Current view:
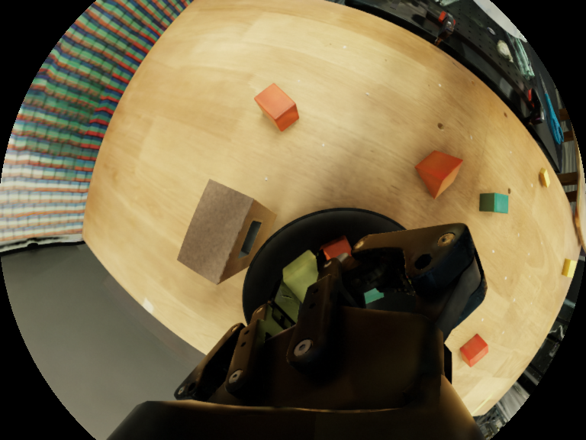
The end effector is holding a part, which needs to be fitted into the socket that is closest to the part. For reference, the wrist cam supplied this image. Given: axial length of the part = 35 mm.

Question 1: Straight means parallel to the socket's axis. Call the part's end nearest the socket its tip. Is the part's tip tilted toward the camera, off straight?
Yes.
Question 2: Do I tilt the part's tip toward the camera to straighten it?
No.
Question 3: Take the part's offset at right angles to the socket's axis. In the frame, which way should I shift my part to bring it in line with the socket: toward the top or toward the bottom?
top
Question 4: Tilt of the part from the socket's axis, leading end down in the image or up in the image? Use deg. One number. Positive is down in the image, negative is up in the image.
-24
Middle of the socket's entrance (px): [250, 239]
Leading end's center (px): [296, 263]
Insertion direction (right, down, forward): [-0.91, -0.41, 0.08]
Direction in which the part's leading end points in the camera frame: [-0.64, -0.77, -0.08]
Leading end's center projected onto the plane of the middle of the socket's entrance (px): [249, 241]
